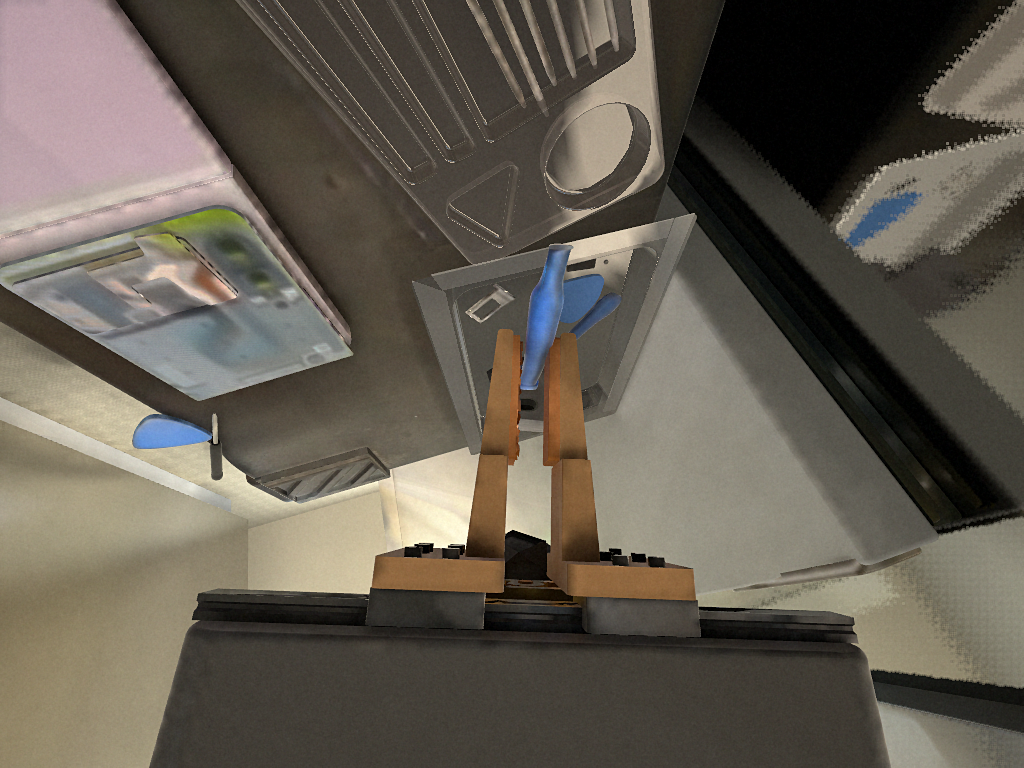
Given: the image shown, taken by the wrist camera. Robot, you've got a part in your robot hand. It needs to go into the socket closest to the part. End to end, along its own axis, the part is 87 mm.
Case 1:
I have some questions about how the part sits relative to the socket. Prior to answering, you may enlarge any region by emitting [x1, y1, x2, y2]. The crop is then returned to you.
[480, 350, 590, 460]
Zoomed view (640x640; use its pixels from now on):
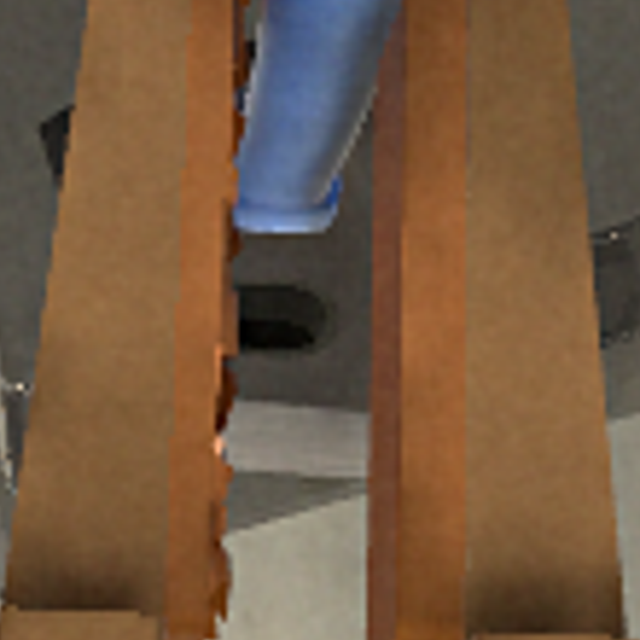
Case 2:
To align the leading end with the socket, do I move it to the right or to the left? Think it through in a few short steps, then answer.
Leading end at (267, 219), socket at (269, 316)
Gap along the axis ≈ 42.6 mm
Pushed straight in, it lands at (239, 365)
Its miss has a component of 29.9 px to the left
Scale that way ≈ 12.26 px/mm
Offset = 29.9 / 12.26 = 2.4 mm
So: Right
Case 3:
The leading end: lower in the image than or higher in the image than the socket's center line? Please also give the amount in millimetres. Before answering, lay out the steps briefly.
Leading end at (267, 219), socket at (269, 316)
Gap along the axis ≈ 42.6 mm
Pushed straight in, it lands at (239, 365)
Its miss has a component of 48.7 px toward the bottom of the picture
Scale that way ≈ 11.96 px/mm
Offset = 48.7 / 11.96 = 4.1 mm
So: Lower, 4.1 mm
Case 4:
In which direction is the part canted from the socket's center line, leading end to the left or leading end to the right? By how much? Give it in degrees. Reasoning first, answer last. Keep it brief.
Leading end at (267, 219)
30 mm back along its center line: (306, 52)
If it were straight, that would be at (296, 61)
The difference has a component of 10.4 px to the right
At about 18.76 px/mm, that's 10.4 / 18.76 = 0.6 mm
Its back end leans asin(0.6 / 30) = 1° that way, so its leading end points to the left
So: Left, 1 deg
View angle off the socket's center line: 14 deg
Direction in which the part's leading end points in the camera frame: [-0.04, 0.30, 0.95]
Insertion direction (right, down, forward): [-0.02, 0.29, 0.96]
